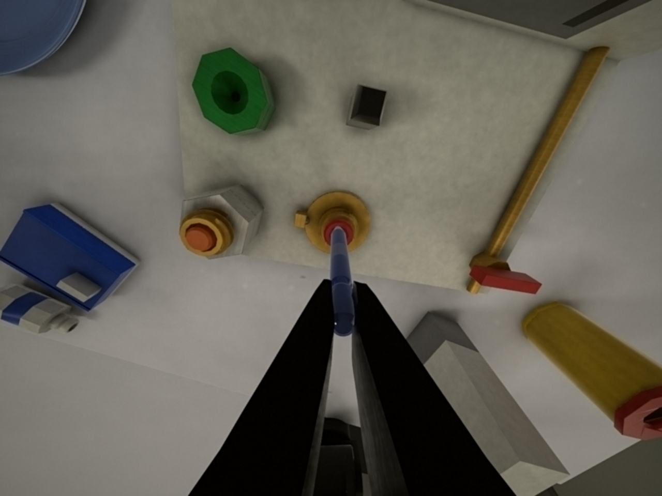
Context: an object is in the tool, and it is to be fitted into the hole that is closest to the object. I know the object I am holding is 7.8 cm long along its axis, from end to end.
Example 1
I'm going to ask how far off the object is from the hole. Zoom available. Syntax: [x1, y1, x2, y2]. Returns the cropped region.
[300, 170, 400, 270]
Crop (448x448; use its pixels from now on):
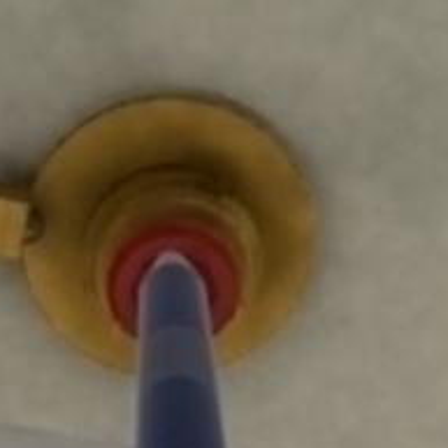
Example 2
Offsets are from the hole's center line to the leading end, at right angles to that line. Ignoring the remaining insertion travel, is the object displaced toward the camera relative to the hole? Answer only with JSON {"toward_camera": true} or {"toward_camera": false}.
{"toward_camera": true}
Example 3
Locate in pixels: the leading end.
[171, 263]
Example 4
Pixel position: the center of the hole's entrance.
[174, 292]
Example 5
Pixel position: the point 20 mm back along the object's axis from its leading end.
[174, 323]
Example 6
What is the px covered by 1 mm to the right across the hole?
7.6
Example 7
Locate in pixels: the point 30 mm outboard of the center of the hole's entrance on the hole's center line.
[187, 393]
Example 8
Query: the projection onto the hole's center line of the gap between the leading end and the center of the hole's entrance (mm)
3.8
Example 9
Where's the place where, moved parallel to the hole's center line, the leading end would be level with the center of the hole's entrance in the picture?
[169, 254]
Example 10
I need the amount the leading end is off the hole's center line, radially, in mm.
5.4
